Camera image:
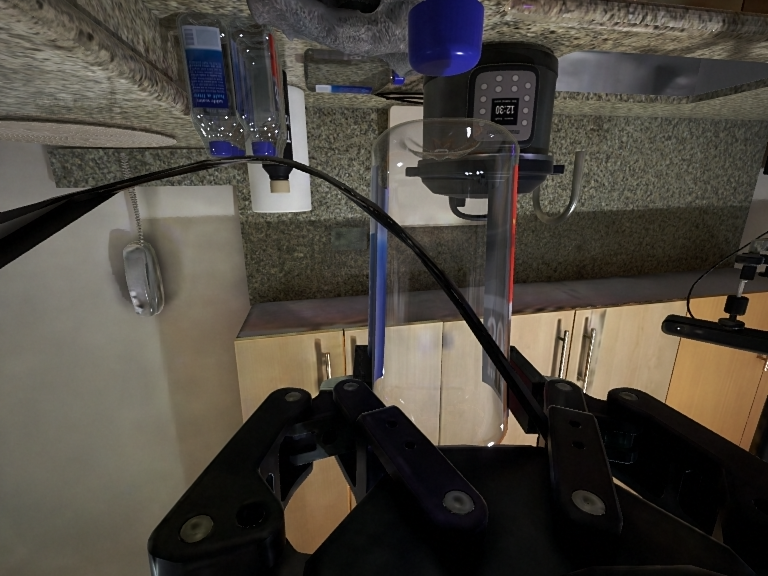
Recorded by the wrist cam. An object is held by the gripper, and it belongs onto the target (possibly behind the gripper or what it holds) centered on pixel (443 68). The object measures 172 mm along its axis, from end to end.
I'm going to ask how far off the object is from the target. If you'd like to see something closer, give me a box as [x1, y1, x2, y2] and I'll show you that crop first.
[240, 0, 600, 360]
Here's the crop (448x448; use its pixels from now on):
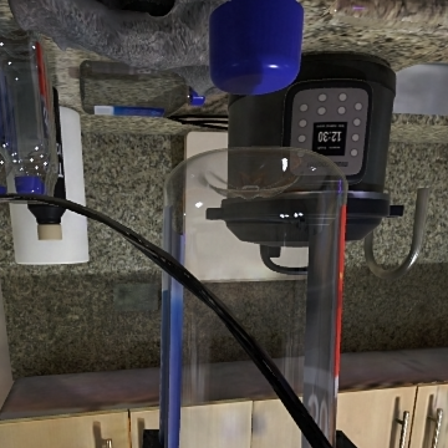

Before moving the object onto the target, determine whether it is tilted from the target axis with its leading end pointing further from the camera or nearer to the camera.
Further

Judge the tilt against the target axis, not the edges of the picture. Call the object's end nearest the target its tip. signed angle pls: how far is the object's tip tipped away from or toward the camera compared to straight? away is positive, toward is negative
+13°

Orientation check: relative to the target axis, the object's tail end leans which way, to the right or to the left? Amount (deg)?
0°

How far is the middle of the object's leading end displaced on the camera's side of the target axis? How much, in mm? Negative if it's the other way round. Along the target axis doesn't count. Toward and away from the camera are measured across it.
0.8
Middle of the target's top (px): (253, 85)
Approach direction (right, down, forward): [-0.01, -0.96, -0.28]
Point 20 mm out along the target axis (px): (251, 148)
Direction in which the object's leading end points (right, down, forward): [0.02, -1.00, -0.06]
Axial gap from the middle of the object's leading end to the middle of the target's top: 28.1 mm
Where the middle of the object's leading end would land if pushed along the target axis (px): (253, 84)
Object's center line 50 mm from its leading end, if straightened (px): (246, 308)
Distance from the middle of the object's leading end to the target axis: 0.8 mm
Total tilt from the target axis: 13°
